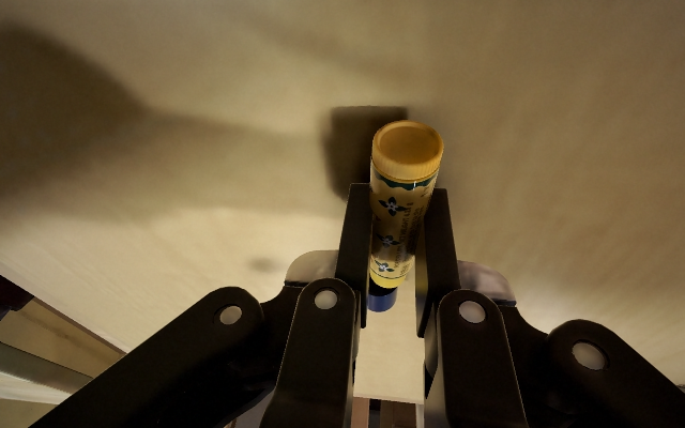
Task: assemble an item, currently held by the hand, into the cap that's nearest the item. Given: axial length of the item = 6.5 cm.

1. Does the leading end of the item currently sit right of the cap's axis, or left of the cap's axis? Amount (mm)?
right, 3.4 mm
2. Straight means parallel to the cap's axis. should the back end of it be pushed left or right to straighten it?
left
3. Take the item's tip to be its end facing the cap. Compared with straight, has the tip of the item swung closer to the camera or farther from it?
farther
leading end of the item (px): (387, 273)
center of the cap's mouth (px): (378, 277)
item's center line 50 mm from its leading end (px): (401, 186)
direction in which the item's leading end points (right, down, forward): [0.04, 0.59, 0.80]
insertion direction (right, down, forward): [0.07, 0.66, 0.75]
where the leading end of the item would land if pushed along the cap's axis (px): (387, 279)
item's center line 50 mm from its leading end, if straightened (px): (393, 174)
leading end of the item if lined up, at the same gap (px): (378, 272)
